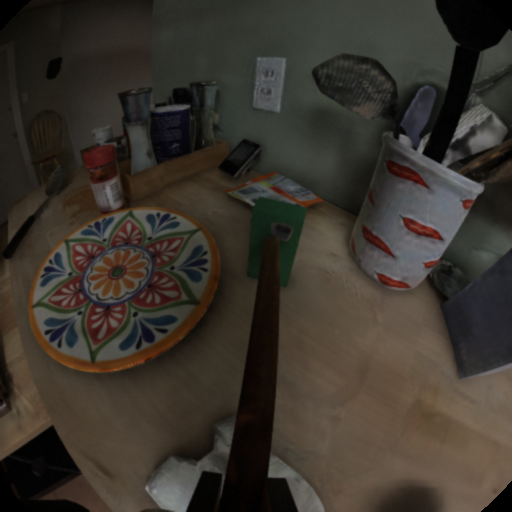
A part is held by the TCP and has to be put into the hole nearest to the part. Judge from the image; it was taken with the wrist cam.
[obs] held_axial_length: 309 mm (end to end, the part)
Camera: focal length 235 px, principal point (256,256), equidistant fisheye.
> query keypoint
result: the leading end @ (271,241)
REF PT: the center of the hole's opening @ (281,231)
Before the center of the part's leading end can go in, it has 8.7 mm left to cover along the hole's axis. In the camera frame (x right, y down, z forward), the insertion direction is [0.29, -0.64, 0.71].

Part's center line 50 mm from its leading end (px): (269,271)
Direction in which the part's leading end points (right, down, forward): [0.09, -0.53, 0.84]
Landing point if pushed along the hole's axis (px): (273,235)
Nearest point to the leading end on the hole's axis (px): (279,237)
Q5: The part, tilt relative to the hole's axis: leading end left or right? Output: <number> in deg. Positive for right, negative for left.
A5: -8.5
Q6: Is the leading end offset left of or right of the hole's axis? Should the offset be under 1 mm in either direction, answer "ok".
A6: Left
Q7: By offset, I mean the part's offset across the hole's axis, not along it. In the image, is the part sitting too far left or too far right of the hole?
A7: Left
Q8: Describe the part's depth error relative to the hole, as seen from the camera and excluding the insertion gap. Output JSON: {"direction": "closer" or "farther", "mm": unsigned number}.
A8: {"direction": "farther", "mm": 8.1}
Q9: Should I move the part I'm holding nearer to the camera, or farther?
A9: I should move it nearer.
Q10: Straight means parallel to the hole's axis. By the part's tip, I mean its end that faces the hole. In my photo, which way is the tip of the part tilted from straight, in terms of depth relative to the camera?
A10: Away from the camera
